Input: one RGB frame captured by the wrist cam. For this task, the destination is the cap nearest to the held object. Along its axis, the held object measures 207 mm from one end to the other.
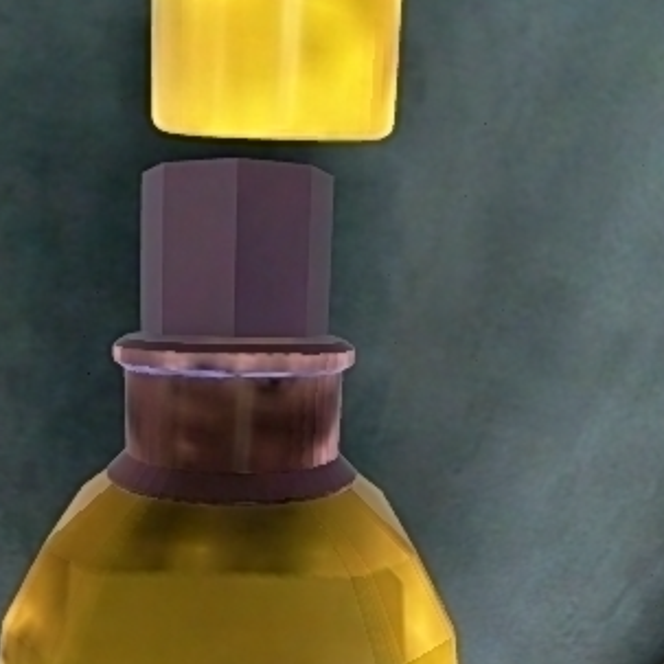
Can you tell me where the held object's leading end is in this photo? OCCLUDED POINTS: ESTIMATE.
[237, 170]

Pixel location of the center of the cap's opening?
[272, 129]

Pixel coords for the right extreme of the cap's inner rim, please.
[376, 135]

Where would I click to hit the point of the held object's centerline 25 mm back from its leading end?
[233, 353]

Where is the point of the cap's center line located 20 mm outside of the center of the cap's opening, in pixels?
[267, 272]

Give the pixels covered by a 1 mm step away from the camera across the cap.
0.7

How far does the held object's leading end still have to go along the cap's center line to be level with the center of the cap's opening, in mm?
5.8 mm

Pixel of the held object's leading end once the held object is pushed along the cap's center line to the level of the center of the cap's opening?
[238, 128]

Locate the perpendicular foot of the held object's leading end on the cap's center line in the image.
[271, 172]

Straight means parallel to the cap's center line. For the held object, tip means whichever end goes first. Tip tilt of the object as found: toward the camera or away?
As found, the tip is tilted 15.3° away from the camera.

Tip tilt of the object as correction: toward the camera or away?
As correction, the tip should be tilted 15.3° toward the camera.

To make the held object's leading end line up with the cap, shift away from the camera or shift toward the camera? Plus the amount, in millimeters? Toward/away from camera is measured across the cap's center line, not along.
Hard to tell from this view: somewhere between 3.0 mm toward and 12.0 mm away. A closer look or another angle would help.

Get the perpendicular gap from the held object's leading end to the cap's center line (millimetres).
4.2
